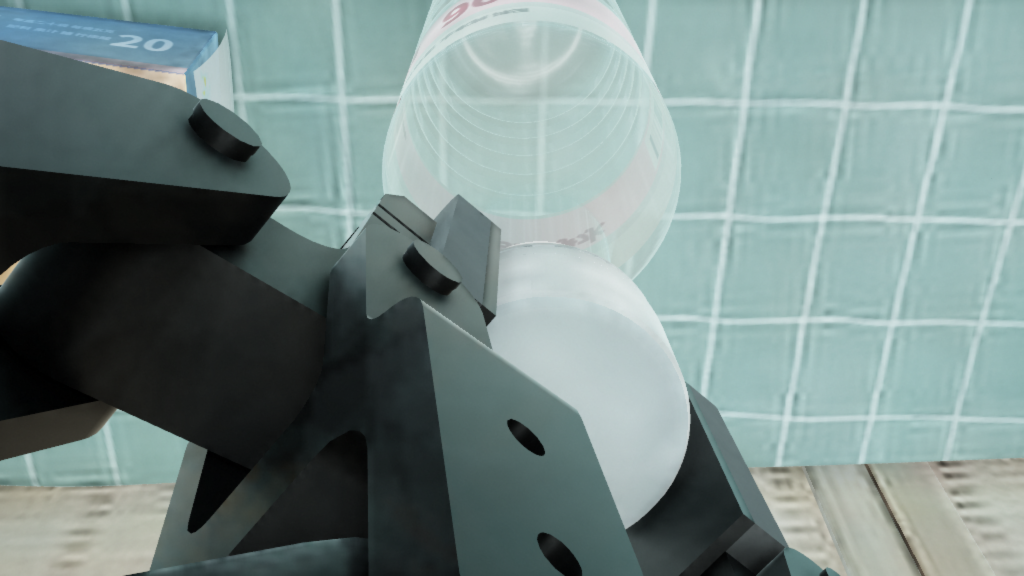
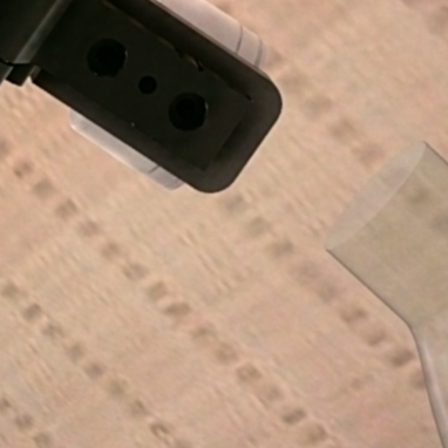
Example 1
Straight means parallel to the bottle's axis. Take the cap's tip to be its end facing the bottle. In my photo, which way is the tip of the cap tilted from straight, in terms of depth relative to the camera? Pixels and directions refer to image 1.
Away from the camera

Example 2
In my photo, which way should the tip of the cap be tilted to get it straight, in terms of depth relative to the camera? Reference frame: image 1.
Toward the camera

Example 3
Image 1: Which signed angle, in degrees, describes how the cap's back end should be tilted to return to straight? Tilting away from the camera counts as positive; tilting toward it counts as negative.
+11°

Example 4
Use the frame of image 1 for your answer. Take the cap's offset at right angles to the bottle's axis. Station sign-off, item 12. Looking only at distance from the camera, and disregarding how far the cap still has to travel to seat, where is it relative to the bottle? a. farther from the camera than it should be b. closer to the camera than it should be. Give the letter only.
b

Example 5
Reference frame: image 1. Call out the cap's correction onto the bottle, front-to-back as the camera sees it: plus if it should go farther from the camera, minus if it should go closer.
+11.1 mm

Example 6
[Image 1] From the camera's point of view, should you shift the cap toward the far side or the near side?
The far side
